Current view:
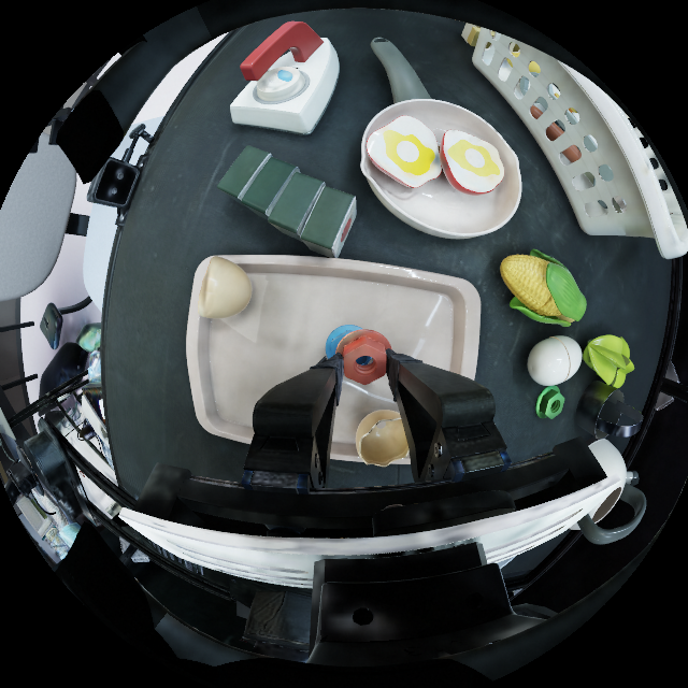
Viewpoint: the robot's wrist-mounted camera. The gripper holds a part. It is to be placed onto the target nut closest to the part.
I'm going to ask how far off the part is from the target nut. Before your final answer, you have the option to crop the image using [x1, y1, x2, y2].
[300, 300, 420, 420]
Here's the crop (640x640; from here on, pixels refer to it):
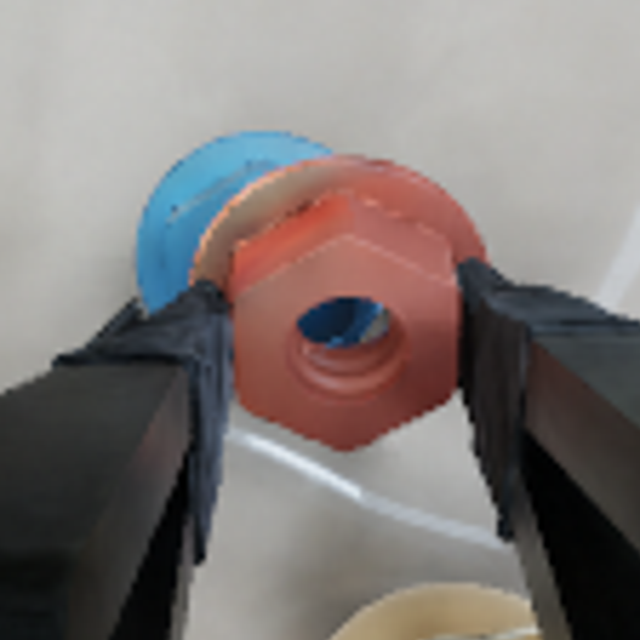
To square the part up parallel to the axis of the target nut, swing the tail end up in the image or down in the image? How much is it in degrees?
up, 16 deg
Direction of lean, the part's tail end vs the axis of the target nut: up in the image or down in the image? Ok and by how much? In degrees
down, 16 deg
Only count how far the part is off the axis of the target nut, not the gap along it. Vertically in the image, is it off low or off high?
High
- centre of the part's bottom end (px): [340, 291]
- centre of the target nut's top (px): [259, 277]
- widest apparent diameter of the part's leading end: 301 px
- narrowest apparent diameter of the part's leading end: 264 px
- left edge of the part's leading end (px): [189, 292]
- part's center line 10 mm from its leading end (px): [345, 336]
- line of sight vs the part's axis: 29 deg
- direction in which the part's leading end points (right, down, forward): [0.02, -0.44, 0.90]
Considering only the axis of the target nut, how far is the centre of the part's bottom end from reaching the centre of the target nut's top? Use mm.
Unclear when looking along the axis: roughly 5 to 23 mm. A side view would help.
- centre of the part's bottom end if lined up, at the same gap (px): [256, 304]
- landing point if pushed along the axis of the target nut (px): [336, 265]
